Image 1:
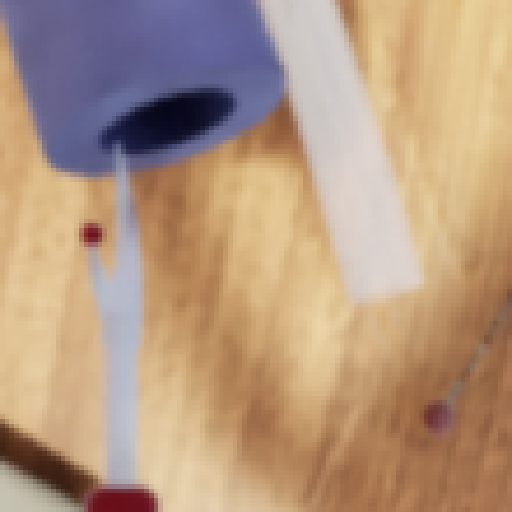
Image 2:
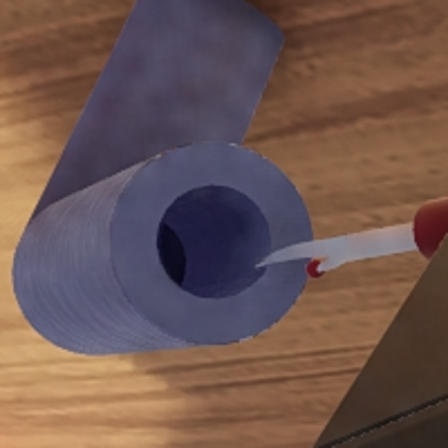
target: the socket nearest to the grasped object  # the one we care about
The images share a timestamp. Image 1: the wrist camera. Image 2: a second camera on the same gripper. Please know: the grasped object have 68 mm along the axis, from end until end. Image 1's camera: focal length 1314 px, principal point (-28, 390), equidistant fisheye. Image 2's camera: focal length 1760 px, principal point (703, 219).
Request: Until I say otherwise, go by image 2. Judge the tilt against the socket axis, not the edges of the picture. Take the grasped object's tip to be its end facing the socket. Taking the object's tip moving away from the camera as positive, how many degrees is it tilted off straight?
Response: -18°

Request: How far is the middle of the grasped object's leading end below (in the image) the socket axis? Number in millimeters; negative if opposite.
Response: 3

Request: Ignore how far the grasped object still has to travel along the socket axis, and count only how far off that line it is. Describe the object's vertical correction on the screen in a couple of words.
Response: Move it up

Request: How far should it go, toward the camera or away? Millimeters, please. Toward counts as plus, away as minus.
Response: +3 mm
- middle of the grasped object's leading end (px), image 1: (118, 143)
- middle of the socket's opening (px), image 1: (167, 123)
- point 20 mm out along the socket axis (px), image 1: (241, 353)
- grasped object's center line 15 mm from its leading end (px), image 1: (122, 327)
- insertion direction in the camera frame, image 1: [-0.26, -0.95, 0.19]
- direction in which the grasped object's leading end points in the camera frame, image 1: [-0.01, -1.00, 0.01]
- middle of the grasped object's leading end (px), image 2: (254, 263)
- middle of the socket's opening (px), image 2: (215, 242)
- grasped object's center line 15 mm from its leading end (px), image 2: (345, 247)
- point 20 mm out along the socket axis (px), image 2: (276, 226)
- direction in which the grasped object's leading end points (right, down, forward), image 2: [-0.75, 0.12, 0.65]
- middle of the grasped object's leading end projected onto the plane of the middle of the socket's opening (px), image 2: (252, 264)
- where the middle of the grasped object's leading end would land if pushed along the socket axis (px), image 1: (116, 135)
